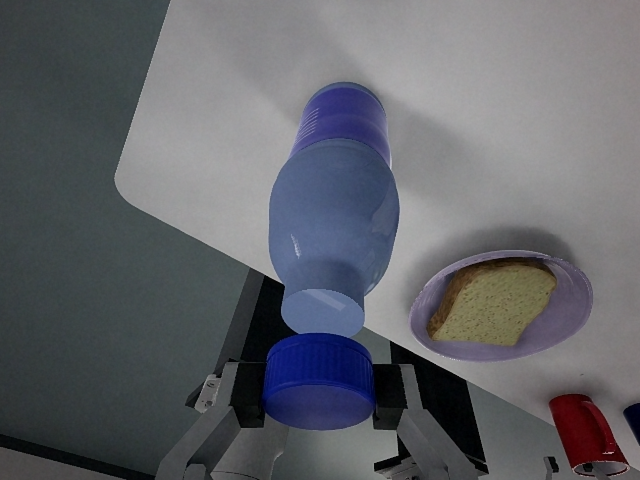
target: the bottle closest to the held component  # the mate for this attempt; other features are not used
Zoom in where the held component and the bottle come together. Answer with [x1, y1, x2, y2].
[230, 260, 420, 450]
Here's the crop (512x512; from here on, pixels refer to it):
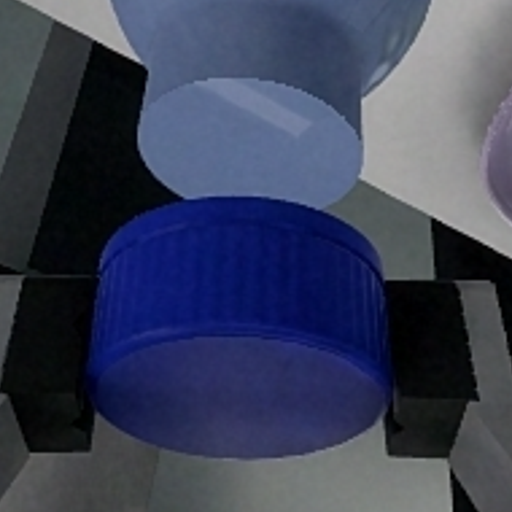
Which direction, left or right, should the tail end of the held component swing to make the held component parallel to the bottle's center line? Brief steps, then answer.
Leading end at (241, 275)
10 mm back along its center line: (239, 343)
If it were straight, that would be at (234, 343)
The difference has a component of 4.6 px right
At about 7.4 px/mm, that's 4.6 / 7.4 = 0.6 mm
Its tail end leans asin(0.6 / 10) = 3° that way, so its leading end points left
Final answer: left
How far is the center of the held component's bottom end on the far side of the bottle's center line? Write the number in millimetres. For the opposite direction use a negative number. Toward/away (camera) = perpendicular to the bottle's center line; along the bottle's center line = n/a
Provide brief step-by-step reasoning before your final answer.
Leading end at (241, 275), bottle at (249, 154)
Gap along the axis ≈ 16.2 mm
Pushed straight on, it lands at (250, 180)
Its miss has a component of 26.1 px away from the camera
Scale that way ≈ 3.88 px/mm
Offset = 26.1 / 3.88 = 6.7 mm
Final answer: 6.7
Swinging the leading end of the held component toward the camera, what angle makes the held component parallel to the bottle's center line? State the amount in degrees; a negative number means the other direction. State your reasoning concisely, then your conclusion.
If it were straight, the held component would be seen about 61° from end-on
It's seen about 60° from end-on
Its tail end leans 61 - 60 = 1° toward the camera, so its leading end points away from the camera
Final answer: 1
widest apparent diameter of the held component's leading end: 283 px
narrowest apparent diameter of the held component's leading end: 149 px
